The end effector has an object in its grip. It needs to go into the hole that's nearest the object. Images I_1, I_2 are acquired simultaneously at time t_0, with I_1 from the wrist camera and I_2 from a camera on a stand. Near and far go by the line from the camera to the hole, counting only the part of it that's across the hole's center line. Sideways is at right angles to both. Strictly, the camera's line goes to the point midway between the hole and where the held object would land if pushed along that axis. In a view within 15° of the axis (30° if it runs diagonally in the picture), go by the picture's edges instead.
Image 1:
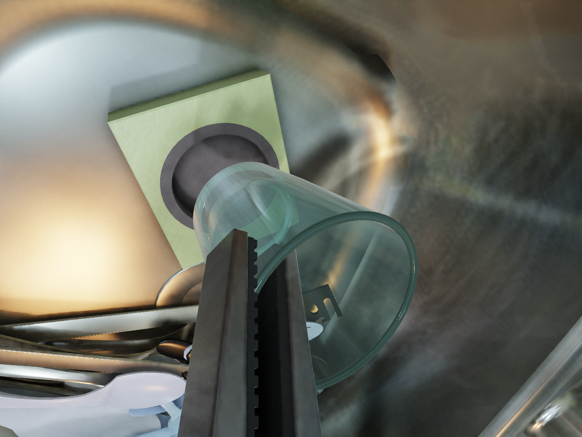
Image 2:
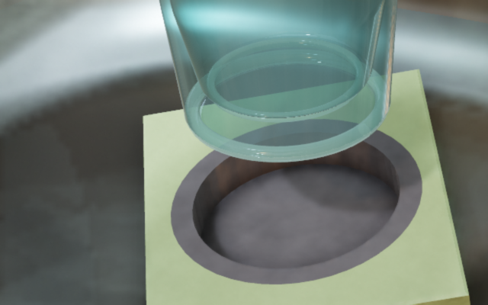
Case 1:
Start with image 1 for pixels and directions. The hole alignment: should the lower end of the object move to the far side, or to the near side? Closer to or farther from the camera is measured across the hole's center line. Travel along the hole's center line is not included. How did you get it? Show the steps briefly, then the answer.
Image 1: leading end at [245, 212], hole at [223, 182]
Image 2: leading end at [287, 110], hole at [295, 197]
Let g be the gap along the axis, d the offset away from image 1's camera, and s the offset to the right in image 1
s ≈ 2.2 mm
In image 1 it looks 19.8 mm out along the axis: 0.48 g + 0.88 d - 0.01 s = 19.8
In image 2 it looks 24.5 mm out along the axis: 0.78 g - 0.63 d + 0.08 s = 24.5
Solving: g = 34.3 mm, d = 3.8 mm
Answer: near side
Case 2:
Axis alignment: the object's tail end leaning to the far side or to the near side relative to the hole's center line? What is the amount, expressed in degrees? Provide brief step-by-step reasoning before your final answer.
Leading end at [245, 212]
50 mm back along its center line: [285, 254]
If it were straight, that would be at [277, 267]
The difference has a component of 6.9 px to the near side
At about 1.63 px/mm, that's 6.9 / 1.63 = 4.2 mm
Its tail end leans asin(4.2 / 50) = 5° that way, so its leading end points to the far side
Answer: near side, 5°
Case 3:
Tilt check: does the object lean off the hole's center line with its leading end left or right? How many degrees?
left, 7°
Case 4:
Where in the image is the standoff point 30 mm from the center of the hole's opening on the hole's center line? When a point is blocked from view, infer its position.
[236, 205]
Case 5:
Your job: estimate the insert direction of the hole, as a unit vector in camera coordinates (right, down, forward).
[-0.39, -0.50, 0.77]
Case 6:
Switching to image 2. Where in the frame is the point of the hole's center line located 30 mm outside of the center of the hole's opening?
[279, 117]
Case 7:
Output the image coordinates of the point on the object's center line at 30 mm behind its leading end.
[280, 16]
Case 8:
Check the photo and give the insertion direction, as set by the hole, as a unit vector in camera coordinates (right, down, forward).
[0.17, 0.78, 0.61]
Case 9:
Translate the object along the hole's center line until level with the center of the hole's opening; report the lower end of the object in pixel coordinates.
[305, 203]
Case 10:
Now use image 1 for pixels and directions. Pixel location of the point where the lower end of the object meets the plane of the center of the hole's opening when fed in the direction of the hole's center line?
[229, 185]
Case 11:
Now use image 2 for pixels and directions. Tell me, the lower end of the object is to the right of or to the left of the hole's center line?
right
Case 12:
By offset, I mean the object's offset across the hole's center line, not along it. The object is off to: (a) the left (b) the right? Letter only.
b
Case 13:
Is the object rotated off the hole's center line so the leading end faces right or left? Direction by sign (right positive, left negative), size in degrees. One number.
-6
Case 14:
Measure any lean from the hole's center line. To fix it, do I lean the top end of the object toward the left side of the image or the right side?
Left side
